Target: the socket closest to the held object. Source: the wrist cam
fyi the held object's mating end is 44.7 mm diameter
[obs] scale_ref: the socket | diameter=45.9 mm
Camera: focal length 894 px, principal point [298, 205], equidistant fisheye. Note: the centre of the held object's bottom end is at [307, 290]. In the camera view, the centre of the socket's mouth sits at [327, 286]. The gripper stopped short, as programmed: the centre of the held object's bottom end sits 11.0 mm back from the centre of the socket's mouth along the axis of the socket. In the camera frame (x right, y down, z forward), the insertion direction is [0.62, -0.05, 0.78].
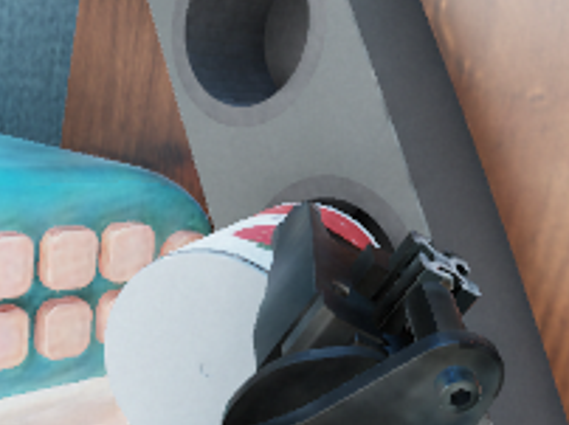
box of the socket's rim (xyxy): [259, 198, 403, 374]
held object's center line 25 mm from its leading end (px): [271, 318]
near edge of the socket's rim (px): [401, 271]
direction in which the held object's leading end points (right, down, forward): [0.32, -0.16, 0.94]
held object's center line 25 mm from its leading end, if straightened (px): [238, 304]
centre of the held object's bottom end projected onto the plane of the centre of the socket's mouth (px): [333, 285]
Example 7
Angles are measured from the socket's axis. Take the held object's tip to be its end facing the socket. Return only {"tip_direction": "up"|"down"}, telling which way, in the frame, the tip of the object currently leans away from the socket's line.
{"tip_direction": "up"}
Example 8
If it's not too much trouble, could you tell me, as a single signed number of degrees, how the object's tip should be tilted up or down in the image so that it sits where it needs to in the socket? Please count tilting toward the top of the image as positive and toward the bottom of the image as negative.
-10°
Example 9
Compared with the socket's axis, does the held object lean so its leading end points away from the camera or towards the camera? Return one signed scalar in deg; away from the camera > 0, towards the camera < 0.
18
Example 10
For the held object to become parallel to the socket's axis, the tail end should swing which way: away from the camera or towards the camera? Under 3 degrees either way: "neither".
away
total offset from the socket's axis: 2.0 mm
